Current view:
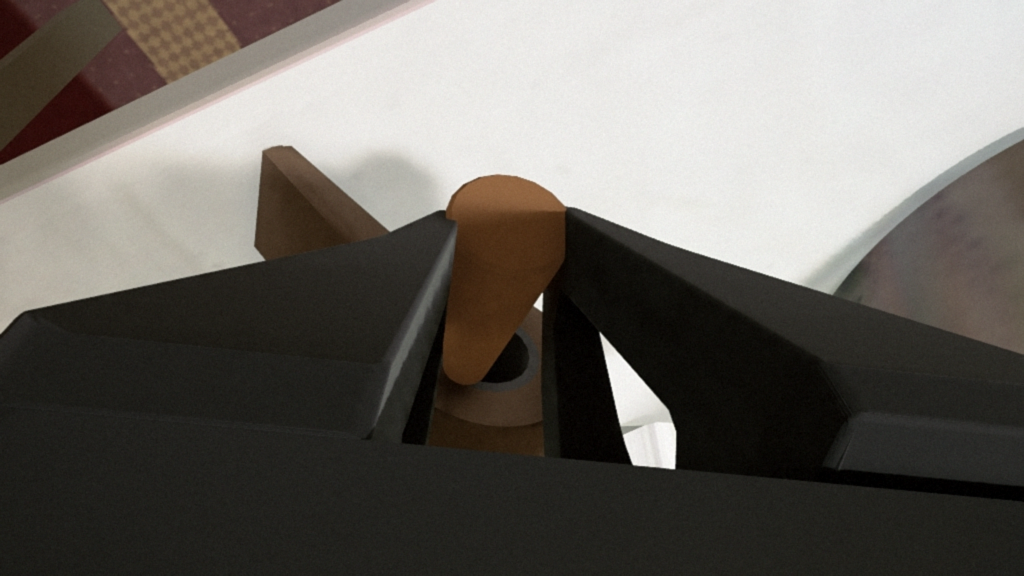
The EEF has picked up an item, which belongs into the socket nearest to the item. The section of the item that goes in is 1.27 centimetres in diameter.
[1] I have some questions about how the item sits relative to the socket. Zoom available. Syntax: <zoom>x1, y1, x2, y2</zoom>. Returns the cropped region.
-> <zoom>220, 50, 660, 490</zoom>
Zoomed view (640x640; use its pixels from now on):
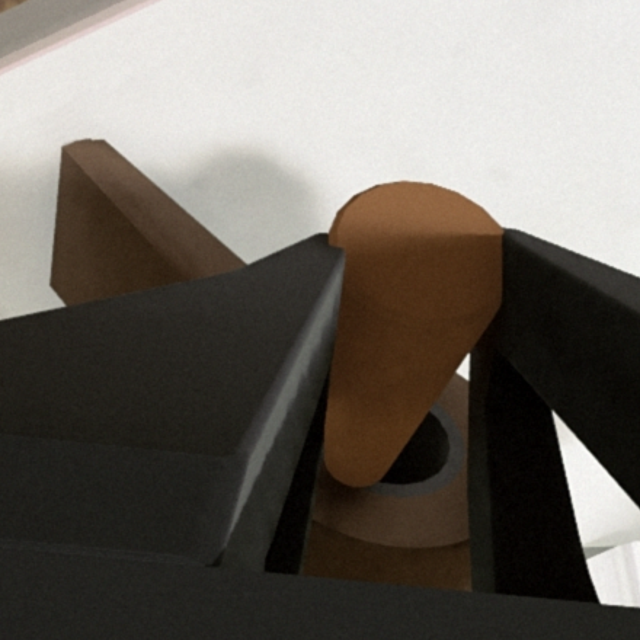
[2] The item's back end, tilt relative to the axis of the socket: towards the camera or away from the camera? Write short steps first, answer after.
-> If it were straight, the item would be seen about 46° from end-on
It's seen about 30° from end-on
Its back end leans 46 - 30 = 16° towards the camera, so its leading end points away from the camera
Answer: towards
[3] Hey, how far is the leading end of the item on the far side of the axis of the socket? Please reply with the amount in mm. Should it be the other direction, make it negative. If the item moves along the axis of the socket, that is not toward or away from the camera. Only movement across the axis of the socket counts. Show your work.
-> Leading end at (355, 463), socket at (384, 434)
Gap along the axis ≈ 1.3 mm
Pushed straight in, it lands at (352, 470)
Its miss has a component of 45.0 px towards the camera
Scale that way ≈ 5.59 px/mm
Offset = 45.0 / 5.59 = 8.1 mm
Answer: -8.1
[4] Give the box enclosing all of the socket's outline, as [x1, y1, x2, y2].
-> [318, 387, 449, 484]
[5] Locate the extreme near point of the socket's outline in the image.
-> (369, 479)
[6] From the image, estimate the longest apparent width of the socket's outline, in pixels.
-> 135
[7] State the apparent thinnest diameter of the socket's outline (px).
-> 90
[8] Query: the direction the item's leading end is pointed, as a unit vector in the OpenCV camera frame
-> [-0.21, 0.57, 0.80]
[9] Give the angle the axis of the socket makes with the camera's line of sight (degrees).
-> 48
